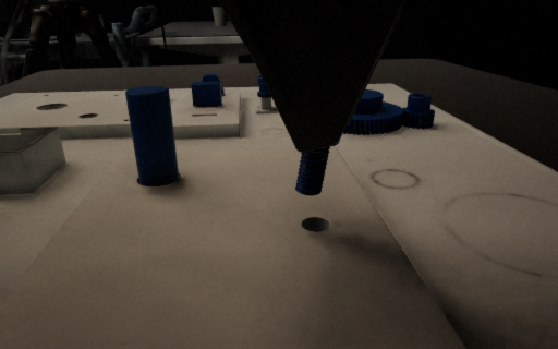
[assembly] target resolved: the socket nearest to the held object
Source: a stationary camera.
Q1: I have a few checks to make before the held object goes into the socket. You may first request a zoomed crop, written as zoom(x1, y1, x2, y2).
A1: zoom(240, 110, 370, 240)
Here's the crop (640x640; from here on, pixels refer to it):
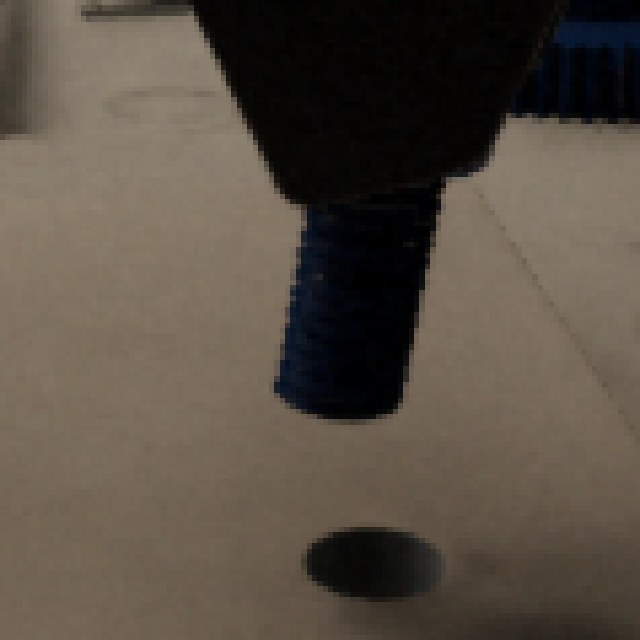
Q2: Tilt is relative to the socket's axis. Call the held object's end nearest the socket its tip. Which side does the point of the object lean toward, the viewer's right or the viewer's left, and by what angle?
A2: The viewer's left, 8°
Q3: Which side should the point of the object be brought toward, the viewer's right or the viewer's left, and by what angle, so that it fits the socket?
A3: The viewer's right, 8°
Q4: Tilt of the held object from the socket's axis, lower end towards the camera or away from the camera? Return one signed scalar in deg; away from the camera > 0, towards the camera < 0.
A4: +2
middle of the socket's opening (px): (375, 561)
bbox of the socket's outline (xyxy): [305, 527, 445, 597]
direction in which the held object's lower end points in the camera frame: [-0.13, 0.89, 0.44]
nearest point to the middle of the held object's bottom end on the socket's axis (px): (380, 389)
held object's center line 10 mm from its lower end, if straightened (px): (341, 245)
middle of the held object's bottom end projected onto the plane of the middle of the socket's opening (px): (334, 565)
